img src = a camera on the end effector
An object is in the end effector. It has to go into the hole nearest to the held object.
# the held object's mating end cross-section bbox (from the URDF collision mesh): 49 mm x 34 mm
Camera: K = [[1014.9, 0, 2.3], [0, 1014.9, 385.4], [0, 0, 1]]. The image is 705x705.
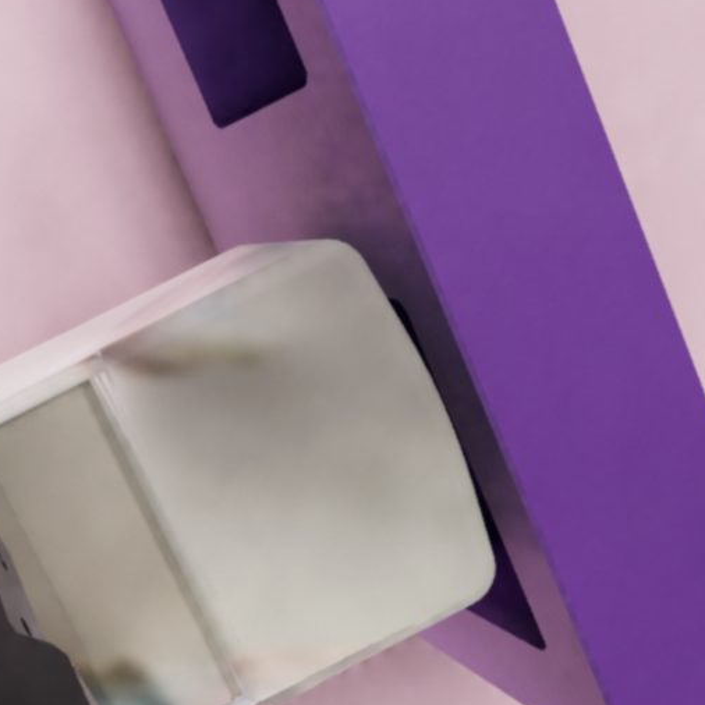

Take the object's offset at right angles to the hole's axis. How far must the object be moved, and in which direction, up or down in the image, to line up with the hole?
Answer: 9.9 mm down
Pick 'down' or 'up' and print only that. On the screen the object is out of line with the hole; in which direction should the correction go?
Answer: down
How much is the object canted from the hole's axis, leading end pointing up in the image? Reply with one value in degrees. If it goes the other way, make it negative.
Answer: 0
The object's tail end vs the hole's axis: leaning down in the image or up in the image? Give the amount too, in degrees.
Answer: 0°
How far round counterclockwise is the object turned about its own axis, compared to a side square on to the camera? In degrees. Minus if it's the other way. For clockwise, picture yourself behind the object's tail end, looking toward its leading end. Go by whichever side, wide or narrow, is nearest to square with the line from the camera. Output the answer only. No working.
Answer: -18
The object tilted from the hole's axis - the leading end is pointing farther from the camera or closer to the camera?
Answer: closer
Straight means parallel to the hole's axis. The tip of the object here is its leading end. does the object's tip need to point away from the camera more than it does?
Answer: yes
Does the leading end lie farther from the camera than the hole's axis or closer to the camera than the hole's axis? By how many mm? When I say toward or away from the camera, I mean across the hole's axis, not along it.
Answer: 12.3 mm closer
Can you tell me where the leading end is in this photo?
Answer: (385, 388)
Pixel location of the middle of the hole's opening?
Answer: (406, 458)
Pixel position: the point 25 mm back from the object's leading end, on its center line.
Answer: (220, 472)
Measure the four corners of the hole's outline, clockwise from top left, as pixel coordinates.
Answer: (289, 297), (401, 298), (550, 655), (410, 578)
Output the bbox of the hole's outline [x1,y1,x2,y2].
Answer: [289, 297, 550, 655]
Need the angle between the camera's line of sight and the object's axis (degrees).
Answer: 71
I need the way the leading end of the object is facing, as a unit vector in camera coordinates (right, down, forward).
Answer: [0.89, -0.45, 0.02]
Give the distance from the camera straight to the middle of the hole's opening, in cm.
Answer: 15.8 cm
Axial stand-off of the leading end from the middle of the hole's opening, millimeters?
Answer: 2.2 mm
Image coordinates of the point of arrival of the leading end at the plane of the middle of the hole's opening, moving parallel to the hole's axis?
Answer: (400, 380)
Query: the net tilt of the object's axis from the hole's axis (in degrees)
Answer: 2
